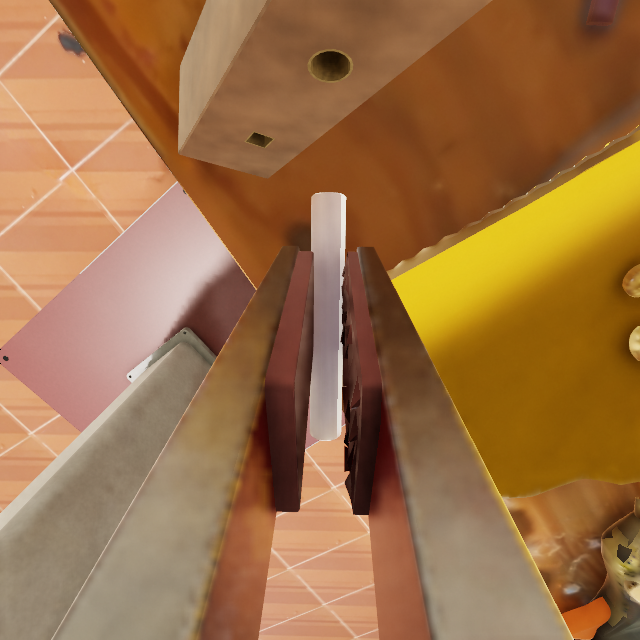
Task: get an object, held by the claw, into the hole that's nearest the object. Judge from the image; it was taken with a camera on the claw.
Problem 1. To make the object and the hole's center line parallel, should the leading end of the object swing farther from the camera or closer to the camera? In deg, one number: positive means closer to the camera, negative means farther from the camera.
-12
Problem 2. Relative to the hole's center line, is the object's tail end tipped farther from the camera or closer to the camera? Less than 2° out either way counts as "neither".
Farther
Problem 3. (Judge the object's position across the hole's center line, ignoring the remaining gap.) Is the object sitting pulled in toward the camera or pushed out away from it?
Pushed out away from the camera, 1.6 mm.
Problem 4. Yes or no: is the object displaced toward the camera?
No
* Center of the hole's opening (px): (330,67)
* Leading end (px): (328,195)
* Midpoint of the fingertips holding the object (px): (327,297)
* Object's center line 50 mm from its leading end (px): (325,420)
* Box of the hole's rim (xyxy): [310, 51, 350, 81]
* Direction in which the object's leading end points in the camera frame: [0.01, -0.99, -0.16]
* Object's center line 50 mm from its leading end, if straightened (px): (327,436)
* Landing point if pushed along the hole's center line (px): (329,72)
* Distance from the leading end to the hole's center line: 1.6 mm
